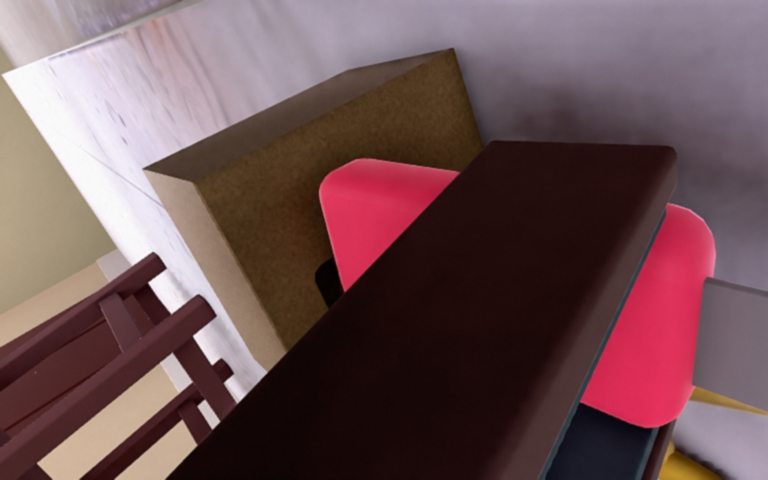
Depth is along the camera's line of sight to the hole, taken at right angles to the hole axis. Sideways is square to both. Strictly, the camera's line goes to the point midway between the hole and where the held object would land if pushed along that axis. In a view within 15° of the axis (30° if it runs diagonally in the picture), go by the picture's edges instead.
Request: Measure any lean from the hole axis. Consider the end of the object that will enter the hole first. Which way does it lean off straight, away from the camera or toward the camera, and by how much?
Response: Toward the camera, 13°
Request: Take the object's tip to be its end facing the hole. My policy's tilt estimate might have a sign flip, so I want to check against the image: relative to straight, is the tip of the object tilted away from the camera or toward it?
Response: The tip is tilted toward the camera.
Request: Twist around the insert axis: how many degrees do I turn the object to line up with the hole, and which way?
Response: 6°, counterclockwise
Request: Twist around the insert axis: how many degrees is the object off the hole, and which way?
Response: 6°, clockwise
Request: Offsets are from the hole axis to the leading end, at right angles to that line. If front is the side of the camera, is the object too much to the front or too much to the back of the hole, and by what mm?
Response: Too much to the front, 20.3 mm.
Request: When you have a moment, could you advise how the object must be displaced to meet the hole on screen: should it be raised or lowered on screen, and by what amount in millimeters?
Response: Lowered, 13.8 mm
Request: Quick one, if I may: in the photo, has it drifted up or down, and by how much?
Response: Up, 13.8 mm
